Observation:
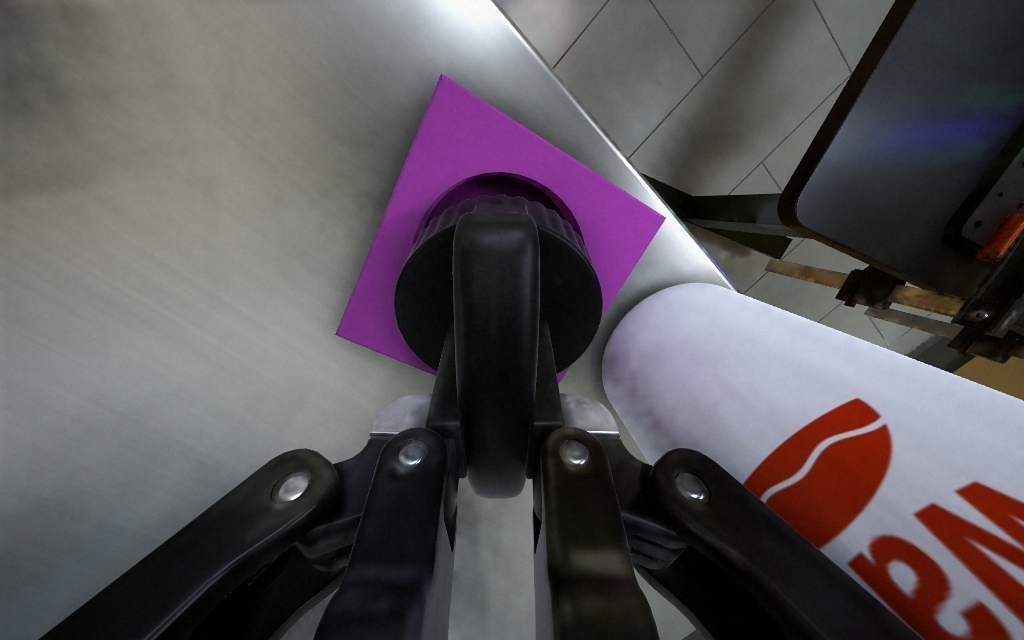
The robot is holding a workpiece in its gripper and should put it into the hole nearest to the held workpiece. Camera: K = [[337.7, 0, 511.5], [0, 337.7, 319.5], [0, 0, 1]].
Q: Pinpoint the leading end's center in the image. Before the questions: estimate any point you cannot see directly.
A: (500, 286)

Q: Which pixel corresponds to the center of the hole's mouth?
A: (500, 267)

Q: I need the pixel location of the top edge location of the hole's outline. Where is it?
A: (499, 172)

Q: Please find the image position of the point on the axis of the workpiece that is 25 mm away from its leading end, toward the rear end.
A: (499, 327)

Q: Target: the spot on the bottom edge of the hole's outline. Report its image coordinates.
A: (501, 346)

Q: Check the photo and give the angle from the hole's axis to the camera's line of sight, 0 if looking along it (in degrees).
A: 12

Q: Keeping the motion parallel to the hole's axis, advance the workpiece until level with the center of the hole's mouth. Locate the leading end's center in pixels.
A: (499, 280)

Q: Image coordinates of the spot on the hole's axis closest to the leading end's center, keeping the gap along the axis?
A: (502, 272)

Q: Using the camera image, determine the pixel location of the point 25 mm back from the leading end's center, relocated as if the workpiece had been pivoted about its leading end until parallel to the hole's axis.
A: (505, 307)

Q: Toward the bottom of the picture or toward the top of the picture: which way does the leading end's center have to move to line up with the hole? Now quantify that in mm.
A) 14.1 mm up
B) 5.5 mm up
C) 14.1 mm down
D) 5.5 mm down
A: B

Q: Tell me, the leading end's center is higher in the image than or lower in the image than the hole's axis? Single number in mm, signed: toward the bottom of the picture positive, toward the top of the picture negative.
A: 5.5

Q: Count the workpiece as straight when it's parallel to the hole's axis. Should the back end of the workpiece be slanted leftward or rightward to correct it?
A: It should be slanted rightward.

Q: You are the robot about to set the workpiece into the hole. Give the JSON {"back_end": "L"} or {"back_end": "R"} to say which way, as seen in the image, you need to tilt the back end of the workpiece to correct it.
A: {"back_end": "R"}

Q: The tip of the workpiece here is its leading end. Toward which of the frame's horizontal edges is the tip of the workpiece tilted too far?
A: Toward the top edge

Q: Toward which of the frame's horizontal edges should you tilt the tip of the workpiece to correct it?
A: Toward the bottom edge

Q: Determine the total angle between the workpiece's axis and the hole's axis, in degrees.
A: 17

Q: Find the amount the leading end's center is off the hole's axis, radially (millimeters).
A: 5.5
